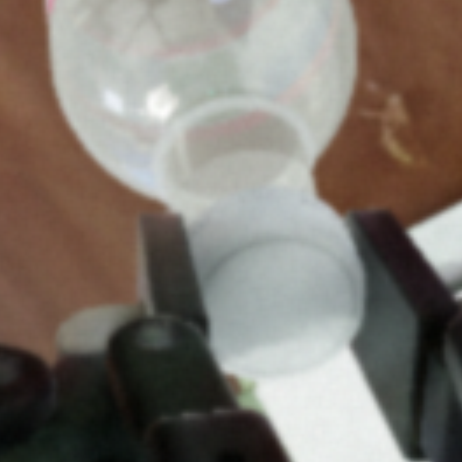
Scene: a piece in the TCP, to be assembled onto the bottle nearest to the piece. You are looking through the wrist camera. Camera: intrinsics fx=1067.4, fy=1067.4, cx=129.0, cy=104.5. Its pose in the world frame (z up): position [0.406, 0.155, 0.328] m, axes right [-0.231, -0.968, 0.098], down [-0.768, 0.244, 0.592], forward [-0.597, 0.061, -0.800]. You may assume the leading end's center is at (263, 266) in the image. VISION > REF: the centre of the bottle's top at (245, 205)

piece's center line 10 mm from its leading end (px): (274, 301)
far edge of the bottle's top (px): (259, 254)
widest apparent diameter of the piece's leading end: 183 px
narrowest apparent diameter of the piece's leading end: 155 px
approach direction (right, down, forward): [-0.10, -0.59, 0.80]
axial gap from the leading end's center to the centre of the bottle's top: 17 mm
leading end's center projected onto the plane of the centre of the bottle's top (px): (244, 196)
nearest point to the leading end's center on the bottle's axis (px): (265, 275)
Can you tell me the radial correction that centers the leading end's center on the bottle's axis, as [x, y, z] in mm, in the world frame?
[-2.0, 0.1, 0.0]
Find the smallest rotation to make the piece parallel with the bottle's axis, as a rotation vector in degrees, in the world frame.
[-1, -14, 0]
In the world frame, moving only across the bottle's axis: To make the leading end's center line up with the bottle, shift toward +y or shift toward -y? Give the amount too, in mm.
0 mm
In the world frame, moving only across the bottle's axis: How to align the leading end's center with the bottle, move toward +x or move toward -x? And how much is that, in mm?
2 mm -x
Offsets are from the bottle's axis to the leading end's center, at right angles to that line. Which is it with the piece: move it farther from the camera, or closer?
Move it farther from the camera, 2 mm.
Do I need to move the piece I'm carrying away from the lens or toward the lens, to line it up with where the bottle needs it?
I need to move it away from the lens.
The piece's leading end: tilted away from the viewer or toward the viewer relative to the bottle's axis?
away
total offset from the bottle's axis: 2 mm
